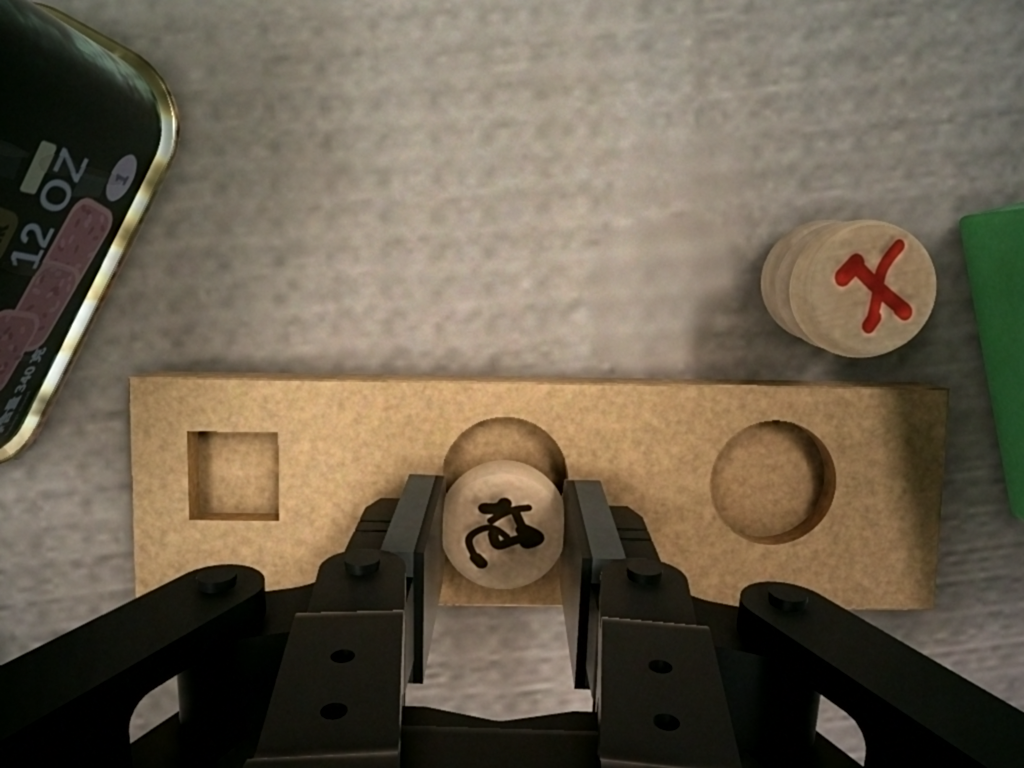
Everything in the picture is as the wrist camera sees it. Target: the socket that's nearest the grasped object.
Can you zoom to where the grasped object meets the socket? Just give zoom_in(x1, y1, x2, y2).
zoom_in(320, 370, 660, 710)
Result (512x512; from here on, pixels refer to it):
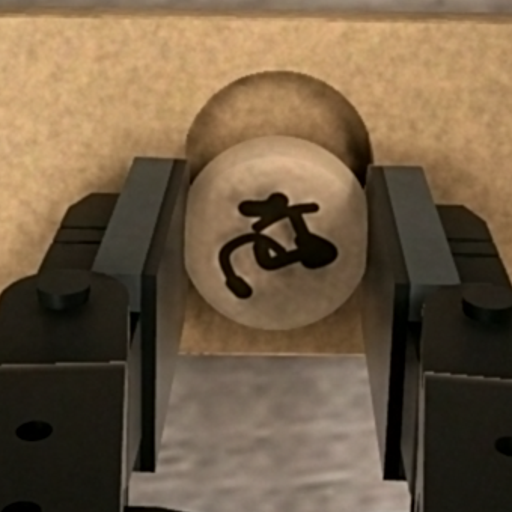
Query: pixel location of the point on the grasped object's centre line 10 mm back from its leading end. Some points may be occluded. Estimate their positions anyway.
(275, 248)
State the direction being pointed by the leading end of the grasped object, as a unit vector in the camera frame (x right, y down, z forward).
[0.00, -0.24, 0.97]
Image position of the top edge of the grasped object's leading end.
(276, 132)
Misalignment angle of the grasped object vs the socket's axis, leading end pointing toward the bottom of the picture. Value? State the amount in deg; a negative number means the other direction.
-8
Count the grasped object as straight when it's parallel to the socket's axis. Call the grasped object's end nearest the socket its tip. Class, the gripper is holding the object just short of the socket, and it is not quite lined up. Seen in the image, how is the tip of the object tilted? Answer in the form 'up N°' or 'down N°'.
up 8°
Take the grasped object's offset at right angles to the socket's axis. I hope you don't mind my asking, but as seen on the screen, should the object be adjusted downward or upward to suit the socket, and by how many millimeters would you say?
Upward, 6.6 mm
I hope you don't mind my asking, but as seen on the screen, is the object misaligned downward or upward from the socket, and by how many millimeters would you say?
Downward, 6.6 mm
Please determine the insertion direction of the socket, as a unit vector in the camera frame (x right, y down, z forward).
[-0.01, -0.10, 0.99]
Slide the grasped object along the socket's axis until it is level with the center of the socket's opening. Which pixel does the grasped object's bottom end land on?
(276, 213)
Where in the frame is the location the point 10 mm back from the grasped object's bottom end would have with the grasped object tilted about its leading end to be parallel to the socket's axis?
(276, 237)
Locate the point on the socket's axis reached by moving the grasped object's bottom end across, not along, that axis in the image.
(278, 168)
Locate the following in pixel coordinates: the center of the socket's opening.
(278, 165)
